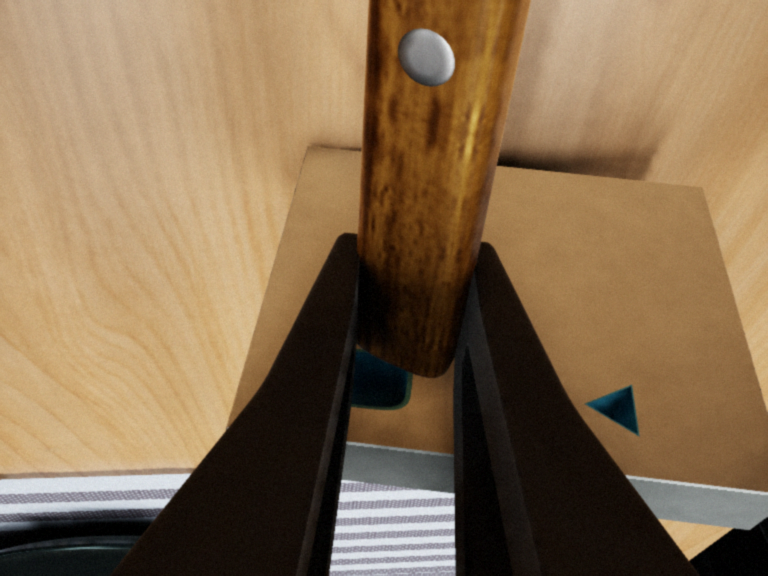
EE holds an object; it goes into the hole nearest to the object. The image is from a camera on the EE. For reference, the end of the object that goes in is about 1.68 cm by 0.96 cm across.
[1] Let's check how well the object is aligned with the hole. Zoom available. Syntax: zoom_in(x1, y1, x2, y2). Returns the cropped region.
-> zoom_in(210, 130, 590, 510)
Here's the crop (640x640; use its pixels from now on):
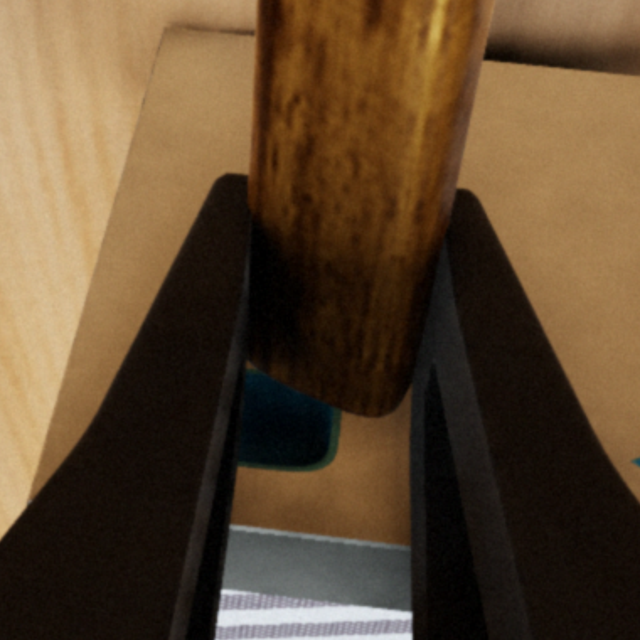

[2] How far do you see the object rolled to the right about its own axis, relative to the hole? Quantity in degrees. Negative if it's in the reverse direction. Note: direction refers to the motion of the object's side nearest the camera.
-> -19.9

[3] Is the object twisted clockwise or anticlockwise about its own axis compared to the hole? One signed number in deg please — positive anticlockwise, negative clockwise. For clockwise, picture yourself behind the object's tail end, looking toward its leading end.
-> -19.9

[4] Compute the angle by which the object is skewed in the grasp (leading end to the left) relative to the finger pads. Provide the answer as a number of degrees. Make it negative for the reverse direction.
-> -0.1

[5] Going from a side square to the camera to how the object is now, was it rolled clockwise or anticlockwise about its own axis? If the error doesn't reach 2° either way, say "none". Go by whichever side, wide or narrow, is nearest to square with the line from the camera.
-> clockwise

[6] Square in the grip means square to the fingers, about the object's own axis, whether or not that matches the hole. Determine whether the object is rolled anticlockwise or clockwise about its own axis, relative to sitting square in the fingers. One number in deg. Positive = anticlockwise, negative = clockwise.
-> -23.6

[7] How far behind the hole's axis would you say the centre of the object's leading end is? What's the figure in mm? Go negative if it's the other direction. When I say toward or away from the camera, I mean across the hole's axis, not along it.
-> -0.8
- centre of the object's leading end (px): (327, 372)
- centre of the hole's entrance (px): (247, 416)
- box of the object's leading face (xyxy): [255, 324, 400, 423]
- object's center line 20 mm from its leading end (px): (344, 240)
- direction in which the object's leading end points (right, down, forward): [-0.05, 0.63, 0.77]
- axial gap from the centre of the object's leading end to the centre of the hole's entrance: 10.6 mm
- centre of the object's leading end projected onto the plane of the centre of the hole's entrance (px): (321, 428)
